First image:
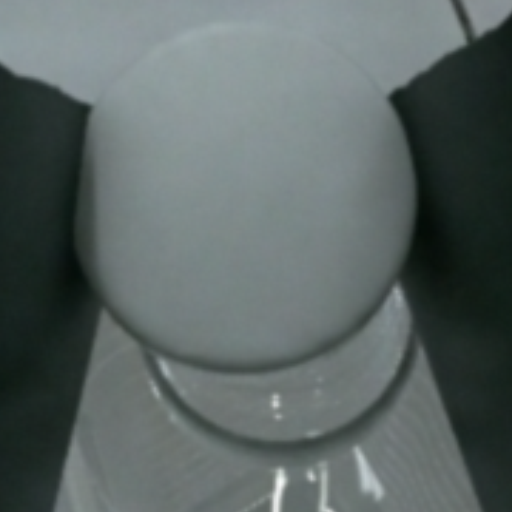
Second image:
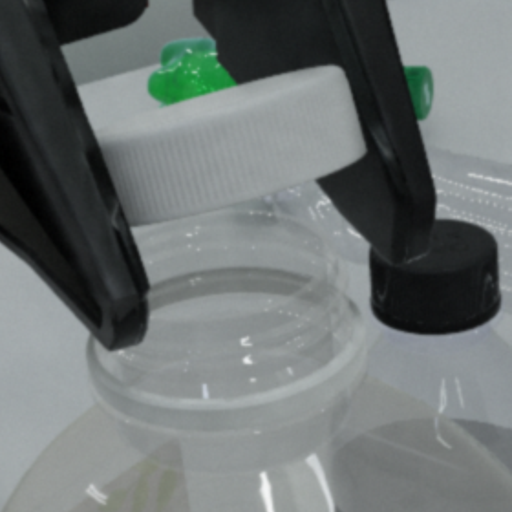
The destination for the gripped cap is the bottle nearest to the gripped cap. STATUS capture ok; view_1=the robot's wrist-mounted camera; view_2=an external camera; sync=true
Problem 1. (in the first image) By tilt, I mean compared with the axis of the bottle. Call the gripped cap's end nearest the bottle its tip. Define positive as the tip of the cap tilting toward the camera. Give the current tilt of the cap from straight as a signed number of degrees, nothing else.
-18
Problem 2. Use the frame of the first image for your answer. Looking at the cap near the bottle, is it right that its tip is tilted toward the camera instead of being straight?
No
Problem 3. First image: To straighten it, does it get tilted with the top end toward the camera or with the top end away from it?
Top away
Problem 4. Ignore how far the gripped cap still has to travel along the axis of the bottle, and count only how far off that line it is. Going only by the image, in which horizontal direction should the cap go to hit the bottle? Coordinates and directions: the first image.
Rightward
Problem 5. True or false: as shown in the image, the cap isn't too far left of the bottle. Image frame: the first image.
False
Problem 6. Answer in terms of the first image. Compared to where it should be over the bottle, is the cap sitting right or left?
left
